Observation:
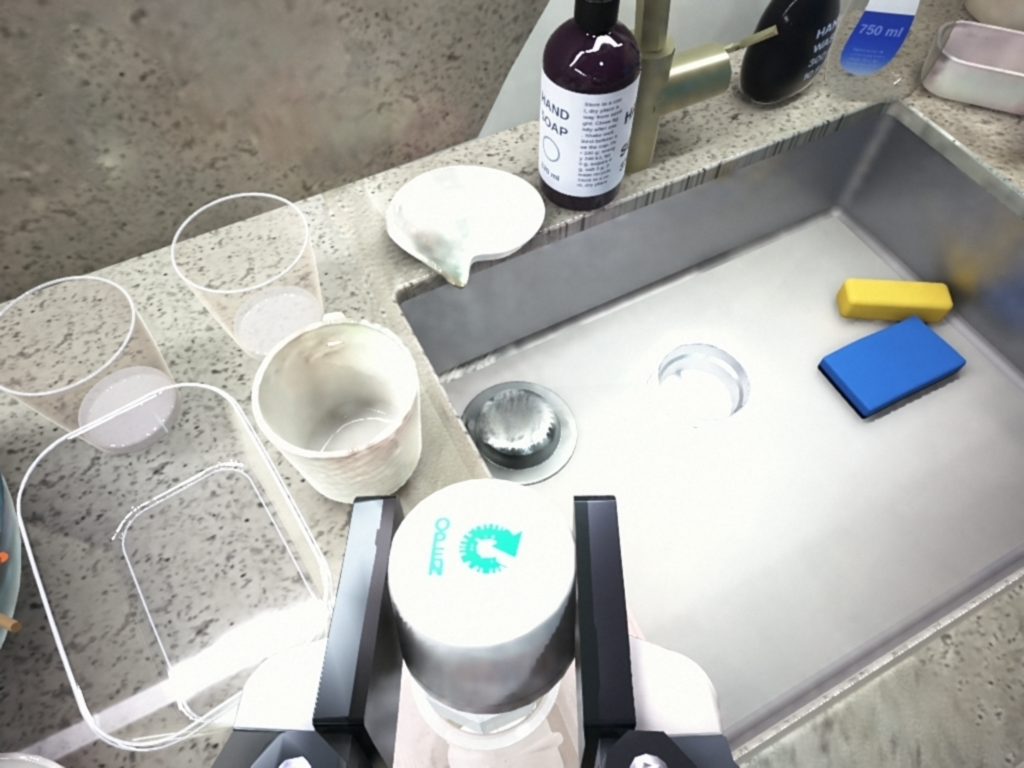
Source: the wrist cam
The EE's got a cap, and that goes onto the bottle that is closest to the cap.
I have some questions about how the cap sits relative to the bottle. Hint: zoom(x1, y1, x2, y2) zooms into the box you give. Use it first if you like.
zoom(330, 400, 690, 760)
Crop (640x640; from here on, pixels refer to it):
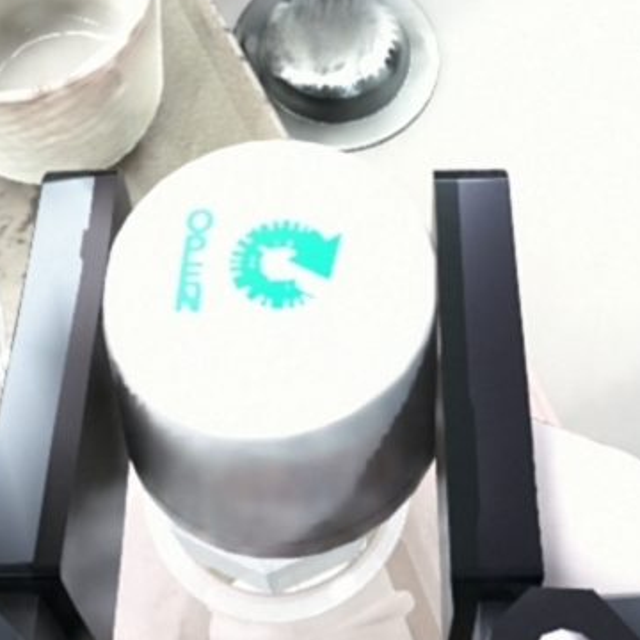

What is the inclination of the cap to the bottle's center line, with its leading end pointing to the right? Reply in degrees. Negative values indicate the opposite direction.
1.4

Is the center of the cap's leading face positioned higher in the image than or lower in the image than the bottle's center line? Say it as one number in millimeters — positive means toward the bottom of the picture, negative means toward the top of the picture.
-2

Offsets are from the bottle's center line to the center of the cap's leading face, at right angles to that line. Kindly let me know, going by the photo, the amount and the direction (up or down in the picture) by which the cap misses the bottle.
Up, 2 mm

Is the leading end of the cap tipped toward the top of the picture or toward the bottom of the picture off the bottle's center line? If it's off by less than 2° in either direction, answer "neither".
down

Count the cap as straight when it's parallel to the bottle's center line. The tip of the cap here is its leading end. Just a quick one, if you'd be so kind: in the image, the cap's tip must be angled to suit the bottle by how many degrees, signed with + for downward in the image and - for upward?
-11.8°
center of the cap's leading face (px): [285, 393]
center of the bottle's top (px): [269, 432]
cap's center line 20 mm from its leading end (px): [272, 293]
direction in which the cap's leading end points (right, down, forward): [0.03, 0.69, 0.72]
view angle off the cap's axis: 25.3°

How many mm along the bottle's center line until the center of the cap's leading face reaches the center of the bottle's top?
Hard to tell when looking along the axis: probably 5 to 20 mm. A look from the side would help.
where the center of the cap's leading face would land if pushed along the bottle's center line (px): [287, 412]
